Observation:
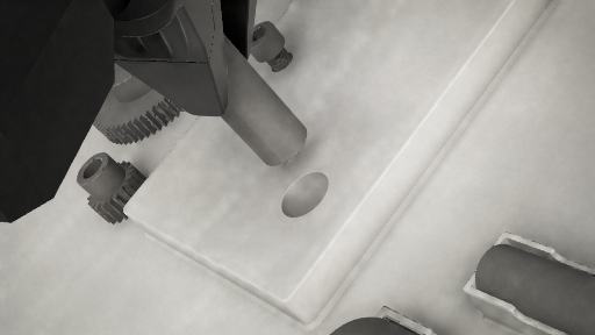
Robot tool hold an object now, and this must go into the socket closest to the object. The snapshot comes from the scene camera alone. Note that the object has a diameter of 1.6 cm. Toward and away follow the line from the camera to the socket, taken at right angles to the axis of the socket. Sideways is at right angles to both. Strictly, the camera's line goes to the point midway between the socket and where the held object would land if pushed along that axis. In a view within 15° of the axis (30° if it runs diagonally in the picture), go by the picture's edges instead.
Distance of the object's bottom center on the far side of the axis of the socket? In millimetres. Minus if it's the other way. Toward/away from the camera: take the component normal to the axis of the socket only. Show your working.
Bottom at (285, 145), socket at (304, 194)
Gap along the axis ≈ 16.3 mm
Pushed straight in, it lands at (315, 178)
Its miss has a component of 3.7 px away from the camera
Scale that way ≈ 1.93 px/mm
Offset = 3.7 / 1.93 = 1.9 mm
Answer: 1.9
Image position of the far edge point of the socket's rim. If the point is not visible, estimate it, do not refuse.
(293, 182)
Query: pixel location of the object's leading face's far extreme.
(274, 134)
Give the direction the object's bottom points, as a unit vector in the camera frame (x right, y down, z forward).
[0.55, 0.60, 0.59]
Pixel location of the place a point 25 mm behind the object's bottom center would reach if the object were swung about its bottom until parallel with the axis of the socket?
(234, 89)
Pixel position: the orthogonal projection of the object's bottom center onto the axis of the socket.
(273, 161)
